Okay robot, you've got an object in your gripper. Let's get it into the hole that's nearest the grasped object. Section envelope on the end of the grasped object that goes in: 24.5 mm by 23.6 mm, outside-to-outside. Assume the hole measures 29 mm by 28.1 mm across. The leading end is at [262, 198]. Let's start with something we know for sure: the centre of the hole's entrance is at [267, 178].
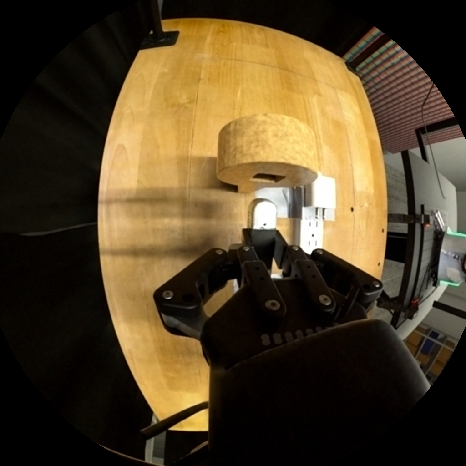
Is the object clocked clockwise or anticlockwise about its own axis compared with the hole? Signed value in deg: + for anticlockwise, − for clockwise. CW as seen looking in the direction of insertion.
7
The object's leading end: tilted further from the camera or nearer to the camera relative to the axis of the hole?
nearer
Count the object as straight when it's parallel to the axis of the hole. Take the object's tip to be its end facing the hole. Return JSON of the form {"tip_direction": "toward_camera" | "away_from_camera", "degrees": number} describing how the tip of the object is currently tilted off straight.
{"tip_direction": "toward_camera", "degrees": 9}
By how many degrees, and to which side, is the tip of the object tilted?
2° to the right
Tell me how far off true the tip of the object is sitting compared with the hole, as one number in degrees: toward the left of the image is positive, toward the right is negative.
-2°
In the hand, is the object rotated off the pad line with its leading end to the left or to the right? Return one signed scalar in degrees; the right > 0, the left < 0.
0
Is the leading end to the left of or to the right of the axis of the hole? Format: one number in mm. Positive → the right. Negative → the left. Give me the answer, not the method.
-4.4
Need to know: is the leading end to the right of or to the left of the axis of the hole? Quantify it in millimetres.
left, 4.4 mm
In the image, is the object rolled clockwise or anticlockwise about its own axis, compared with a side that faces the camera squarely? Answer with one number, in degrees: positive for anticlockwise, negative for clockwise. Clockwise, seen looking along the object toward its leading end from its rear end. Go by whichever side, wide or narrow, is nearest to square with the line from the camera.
-12
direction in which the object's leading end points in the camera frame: [0.03, -0.97, -0.23]
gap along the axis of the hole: 18.3 mm
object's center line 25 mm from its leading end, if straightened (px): [262, 226]
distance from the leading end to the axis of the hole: 4.4 mm
